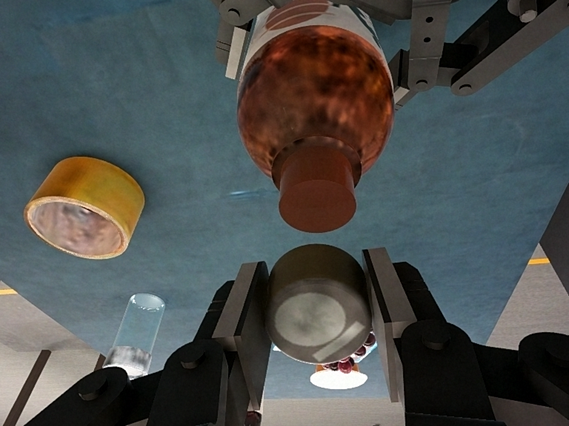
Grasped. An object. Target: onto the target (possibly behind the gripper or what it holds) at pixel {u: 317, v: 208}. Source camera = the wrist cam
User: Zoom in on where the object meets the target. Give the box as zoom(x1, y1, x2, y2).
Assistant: zoom(180, 146, 460, 426)
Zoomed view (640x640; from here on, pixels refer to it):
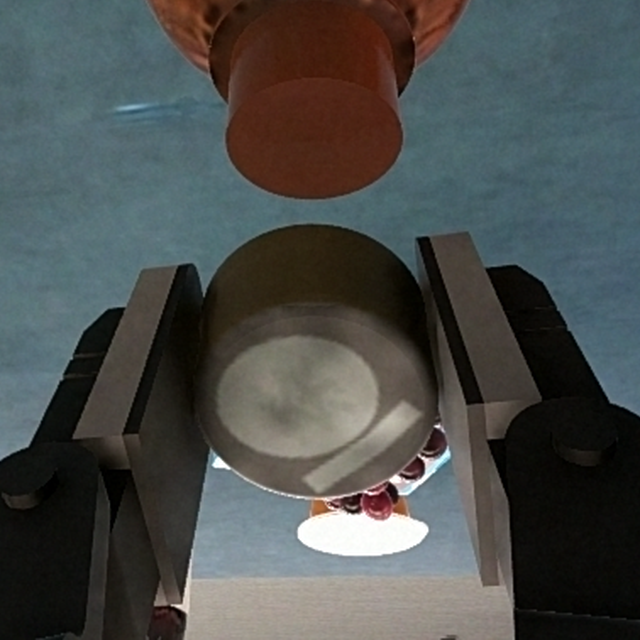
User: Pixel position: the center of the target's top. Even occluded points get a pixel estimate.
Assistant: [313, 143]
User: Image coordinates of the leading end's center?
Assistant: [312, 322]
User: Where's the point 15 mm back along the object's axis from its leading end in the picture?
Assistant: [314, 392]
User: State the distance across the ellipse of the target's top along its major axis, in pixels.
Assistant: 178 px
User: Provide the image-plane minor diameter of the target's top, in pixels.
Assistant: 122 px
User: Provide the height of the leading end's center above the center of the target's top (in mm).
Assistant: 21 mm
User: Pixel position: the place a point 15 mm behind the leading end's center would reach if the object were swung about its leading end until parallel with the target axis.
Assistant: [315, 427]
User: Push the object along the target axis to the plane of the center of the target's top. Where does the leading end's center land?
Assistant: [309, 207]
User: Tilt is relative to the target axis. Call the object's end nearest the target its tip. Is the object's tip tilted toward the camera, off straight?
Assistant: No.
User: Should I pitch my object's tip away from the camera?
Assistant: No.
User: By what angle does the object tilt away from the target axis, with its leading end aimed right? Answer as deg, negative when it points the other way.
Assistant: 0
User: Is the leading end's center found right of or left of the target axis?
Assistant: Left
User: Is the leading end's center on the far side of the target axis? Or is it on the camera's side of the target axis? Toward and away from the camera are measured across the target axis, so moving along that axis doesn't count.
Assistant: Far side
